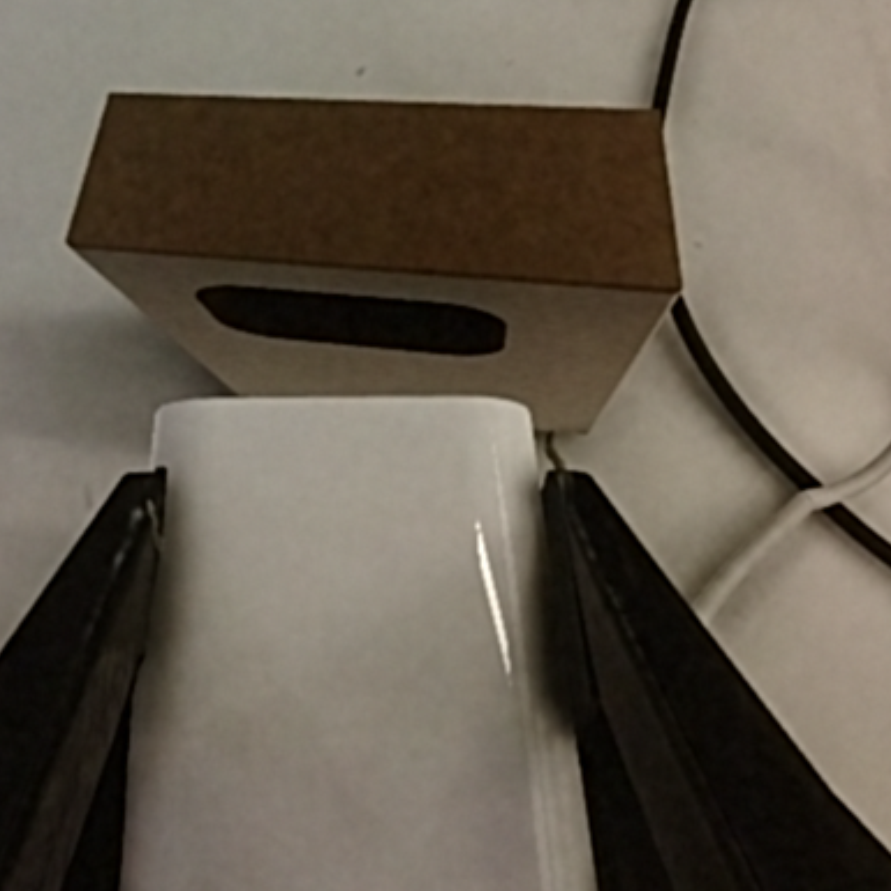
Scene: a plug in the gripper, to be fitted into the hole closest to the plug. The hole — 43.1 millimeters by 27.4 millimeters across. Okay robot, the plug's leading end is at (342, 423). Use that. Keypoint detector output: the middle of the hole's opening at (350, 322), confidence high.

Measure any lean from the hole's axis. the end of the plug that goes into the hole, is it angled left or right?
left

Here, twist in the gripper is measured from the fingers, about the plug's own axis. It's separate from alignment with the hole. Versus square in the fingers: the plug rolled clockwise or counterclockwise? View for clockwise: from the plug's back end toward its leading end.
counterclockwise

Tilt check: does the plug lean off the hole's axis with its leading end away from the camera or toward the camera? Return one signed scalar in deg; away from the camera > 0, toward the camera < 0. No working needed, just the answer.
2.9

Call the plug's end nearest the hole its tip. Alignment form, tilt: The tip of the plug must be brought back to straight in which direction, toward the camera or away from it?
The tip must be brought back 2.9° toward the camera.

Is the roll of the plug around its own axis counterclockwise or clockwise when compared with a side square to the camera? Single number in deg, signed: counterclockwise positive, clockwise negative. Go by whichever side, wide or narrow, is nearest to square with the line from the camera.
3.0

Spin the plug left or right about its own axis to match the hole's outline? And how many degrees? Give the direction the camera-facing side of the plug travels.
left, 4.3 degrees

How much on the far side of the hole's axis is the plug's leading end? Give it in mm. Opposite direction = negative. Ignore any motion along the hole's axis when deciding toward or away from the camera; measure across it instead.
-13.6

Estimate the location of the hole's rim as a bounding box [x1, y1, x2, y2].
[195, 285, 506, 354]

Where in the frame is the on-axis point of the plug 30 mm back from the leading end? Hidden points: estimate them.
(348, 762)

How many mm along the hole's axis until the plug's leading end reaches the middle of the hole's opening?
14.9 mm

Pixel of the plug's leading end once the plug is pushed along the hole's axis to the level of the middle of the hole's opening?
(353, 296)
